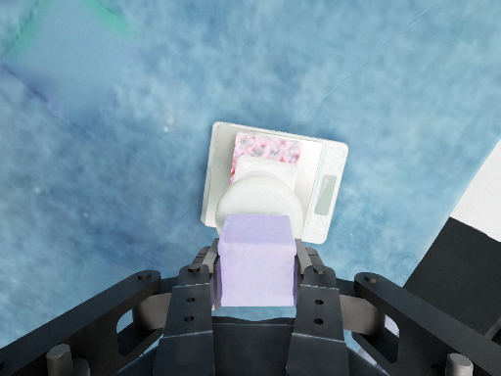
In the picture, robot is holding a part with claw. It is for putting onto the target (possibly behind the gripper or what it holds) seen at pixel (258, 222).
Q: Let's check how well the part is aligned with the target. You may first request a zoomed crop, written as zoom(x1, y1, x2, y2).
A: zoom(160, 140, 330, 310)
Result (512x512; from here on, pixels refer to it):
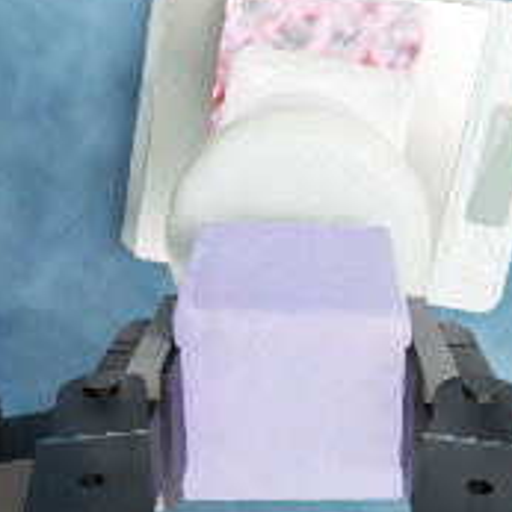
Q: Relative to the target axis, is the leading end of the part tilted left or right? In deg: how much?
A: 0°
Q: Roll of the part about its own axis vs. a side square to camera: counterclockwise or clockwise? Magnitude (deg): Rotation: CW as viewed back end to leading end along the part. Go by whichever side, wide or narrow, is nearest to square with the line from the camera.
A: counterclockwise, 2°
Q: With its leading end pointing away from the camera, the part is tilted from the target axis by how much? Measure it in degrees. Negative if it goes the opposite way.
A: -6
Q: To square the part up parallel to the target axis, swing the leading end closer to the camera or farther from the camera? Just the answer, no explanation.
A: farther
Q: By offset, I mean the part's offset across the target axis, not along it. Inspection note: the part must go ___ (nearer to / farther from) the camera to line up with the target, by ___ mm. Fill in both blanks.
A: Nearer to, 9.9 mm
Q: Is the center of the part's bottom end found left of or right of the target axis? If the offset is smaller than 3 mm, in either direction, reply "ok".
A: ok
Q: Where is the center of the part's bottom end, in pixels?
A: (295, 300)
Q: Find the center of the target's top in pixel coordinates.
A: (297, 248)
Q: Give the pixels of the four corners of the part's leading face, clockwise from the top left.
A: (196, 220), (392, 219), (388, 376), (206, 376)
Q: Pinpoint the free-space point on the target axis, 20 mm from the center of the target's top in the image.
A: (296, 289)
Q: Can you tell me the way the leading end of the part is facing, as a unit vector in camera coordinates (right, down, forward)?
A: [0.04, -0.34, 0.94]
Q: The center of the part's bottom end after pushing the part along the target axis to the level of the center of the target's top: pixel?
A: (295, 294)
